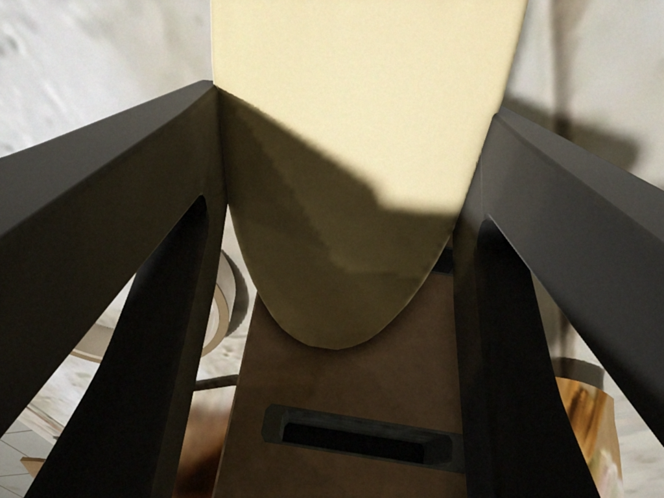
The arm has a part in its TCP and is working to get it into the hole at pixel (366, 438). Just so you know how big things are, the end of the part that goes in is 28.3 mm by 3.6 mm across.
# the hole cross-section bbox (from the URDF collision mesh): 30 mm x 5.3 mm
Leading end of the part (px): (323, 341)
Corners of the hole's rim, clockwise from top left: (283, 408), (453, 435), (451, 468), (277, 440)
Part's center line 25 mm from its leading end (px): (336, 242)
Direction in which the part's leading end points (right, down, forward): [-0.08, 0.71, 0.70]
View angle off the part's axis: 35°
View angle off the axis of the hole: 9°
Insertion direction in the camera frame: [-0.07, 0.41, 0.91]
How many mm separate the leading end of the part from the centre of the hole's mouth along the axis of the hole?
Hard to tell when looking along the axis: probably 0 to 5 mm. A side view would settle it.
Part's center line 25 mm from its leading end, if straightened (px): (333, 296)
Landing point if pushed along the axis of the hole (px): (323, 345)
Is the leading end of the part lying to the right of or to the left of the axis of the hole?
Left
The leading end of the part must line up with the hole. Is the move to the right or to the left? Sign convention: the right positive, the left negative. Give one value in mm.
7.7
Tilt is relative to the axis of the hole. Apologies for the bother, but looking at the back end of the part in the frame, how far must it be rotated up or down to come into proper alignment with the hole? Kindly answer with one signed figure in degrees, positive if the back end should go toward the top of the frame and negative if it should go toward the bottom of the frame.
-21°
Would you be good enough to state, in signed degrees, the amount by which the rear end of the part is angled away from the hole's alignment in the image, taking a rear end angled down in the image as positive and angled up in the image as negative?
-21°
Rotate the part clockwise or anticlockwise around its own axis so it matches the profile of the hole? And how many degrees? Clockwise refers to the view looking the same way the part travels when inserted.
0°
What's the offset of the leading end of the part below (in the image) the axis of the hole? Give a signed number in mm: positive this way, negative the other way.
-16.2
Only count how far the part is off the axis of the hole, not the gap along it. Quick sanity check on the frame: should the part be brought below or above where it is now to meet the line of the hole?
Below
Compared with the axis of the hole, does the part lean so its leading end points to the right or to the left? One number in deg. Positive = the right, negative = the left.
-1
